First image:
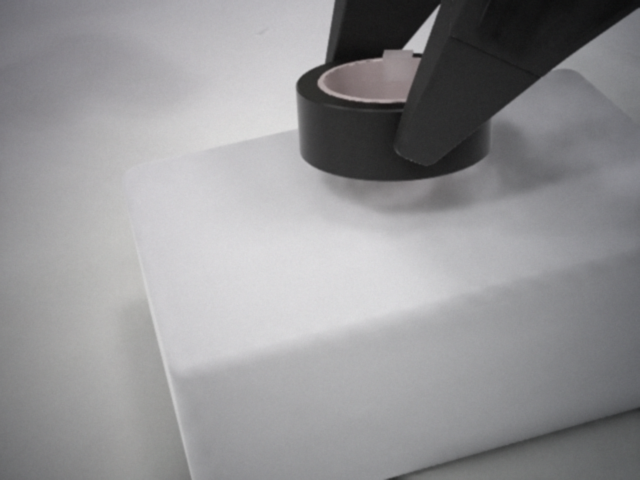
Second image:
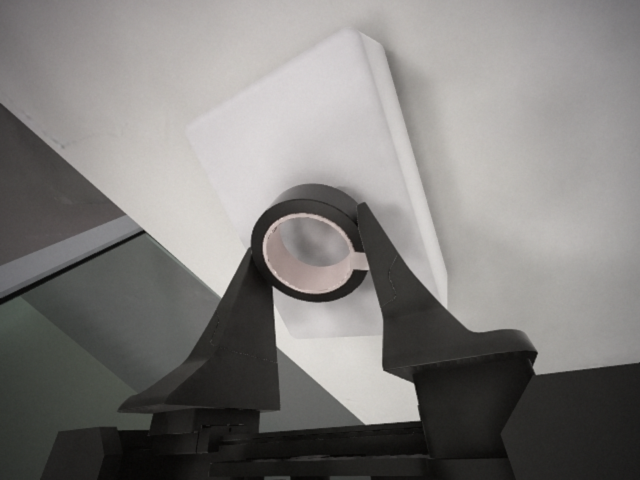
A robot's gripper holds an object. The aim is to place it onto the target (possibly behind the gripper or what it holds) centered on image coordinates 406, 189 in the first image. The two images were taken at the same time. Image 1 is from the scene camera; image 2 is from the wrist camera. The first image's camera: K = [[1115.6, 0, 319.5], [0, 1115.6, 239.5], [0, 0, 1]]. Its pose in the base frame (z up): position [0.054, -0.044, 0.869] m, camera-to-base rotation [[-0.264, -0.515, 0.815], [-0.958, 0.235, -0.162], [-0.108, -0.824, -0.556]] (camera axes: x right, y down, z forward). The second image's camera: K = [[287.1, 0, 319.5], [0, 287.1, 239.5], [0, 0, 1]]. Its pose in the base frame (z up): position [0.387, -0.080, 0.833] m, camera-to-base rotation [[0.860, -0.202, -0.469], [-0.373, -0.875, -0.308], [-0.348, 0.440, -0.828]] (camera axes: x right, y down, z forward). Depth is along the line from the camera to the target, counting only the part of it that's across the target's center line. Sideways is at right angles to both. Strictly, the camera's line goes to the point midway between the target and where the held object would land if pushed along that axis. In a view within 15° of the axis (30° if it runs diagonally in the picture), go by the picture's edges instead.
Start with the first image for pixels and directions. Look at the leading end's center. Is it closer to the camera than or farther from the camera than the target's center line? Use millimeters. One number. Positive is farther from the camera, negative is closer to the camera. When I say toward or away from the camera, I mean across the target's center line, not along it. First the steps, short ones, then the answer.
The first image: leading end at (395, 147), target at (406, 189)
The second image: leading end at (316, 235), target at (312, 230)
Let g be the gap along the axis, d the offset away from the first image's camera, and s the offset to the right in the first image
s ≈ -2.4 mm
In the first image it looks 12.1 mm out along the axis: 0.85 g + 0.53 d = 12.1
In the second image it looks 0.4 mm out along the axis: 0.55 g - 0.58 d + 0.6 s = 0.4
Solving: g = 10.2 mm, d = 6.5 mm
Answer: 6.5
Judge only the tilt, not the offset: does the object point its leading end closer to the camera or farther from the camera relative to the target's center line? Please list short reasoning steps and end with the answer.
Leading end at (395, 147)
20 mm back along its center line: (393, 78)
If it were straight, that would be at (389, 83)
The difference has a component of 5.2 px farther from the camera
At about 1.62 px/mm, that's 5.2 / 1.62 = 3.2 mm
Its rear end leans asin(3.2 / 20) = 9° that way, so its leading end points closer to the camera
Answer: closer
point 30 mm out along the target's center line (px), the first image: (399, 94)
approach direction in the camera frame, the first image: [0.11, 0.82, 0.56]
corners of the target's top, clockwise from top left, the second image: (180, 128), (352, 23), (447, 333), (291, 340)
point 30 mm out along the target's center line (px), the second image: (288, 257)
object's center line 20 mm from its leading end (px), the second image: (307, 256)
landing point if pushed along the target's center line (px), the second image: (323, 226)
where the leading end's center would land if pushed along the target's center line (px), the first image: (397, 178)
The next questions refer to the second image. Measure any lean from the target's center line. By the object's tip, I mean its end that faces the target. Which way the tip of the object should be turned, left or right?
It should be turned to the right.
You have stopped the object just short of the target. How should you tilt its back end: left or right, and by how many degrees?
Left, 9°
